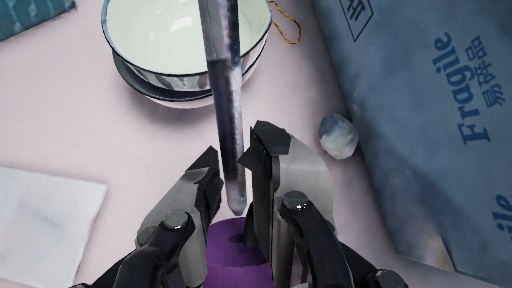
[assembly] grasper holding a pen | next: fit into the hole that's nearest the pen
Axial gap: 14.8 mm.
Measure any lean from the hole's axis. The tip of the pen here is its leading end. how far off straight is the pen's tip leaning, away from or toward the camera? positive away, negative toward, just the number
+30°

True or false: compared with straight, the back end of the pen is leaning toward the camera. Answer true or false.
true

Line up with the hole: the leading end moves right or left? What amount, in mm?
0.5 mm right

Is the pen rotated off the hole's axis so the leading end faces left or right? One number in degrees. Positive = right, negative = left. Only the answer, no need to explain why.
1

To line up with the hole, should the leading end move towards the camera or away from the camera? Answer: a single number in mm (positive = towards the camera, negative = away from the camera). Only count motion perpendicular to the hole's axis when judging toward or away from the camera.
0.6

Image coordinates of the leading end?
x=238, y=214

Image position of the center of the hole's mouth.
x=240, y=238

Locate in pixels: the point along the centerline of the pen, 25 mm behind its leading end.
x=235, y=186

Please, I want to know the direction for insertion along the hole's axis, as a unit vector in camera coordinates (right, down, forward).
[0.04, 0.97, 0.22]

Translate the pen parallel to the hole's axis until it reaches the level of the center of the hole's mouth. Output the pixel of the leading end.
x=239, y=237

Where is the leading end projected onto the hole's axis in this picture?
x=239, y=214

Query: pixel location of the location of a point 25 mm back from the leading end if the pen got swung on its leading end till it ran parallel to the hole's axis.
x=235, y=172
